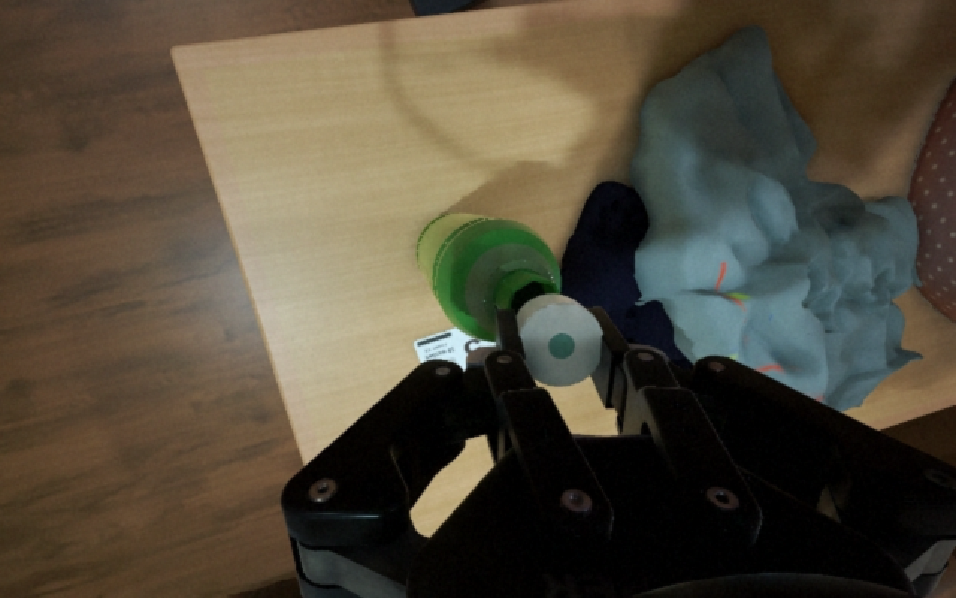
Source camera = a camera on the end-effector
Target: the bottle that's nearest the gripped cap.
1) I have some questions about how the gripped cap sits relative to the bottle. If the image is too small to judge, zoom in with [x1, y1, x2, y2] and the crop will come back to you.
[500, 250, 680, 430]
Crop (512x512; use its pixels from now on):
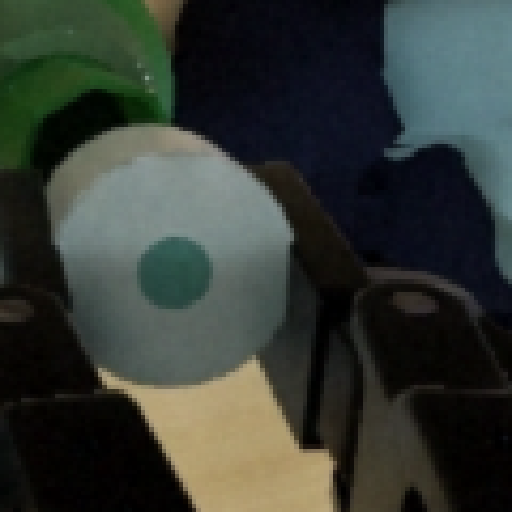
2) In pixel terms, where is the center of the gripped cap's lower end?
[143, 230]
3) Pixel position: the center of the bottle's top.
[100, 163]
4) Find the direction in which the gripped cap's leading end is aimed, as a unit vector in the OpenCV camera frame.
[-0.02, -0.18, 0.98]
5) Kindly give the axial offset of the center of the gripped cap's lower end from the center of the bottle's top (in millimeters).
7.1 mm
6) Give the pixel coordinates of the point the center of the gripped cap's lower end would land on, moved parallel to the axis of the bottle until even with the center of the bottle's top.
[124, 216]
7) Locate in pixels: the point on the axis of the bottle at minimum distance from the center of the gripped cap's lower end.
[118, 175]
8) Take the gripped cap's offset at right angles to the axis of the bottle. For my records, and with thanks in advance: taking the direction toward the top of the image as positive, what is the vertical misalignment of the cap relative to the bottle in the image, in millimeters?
-8.1 mm
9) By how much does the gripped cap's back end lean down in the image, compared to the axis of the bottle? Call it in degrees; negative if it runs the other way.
-2
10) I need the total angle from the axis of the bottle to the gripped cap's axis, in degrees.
11°
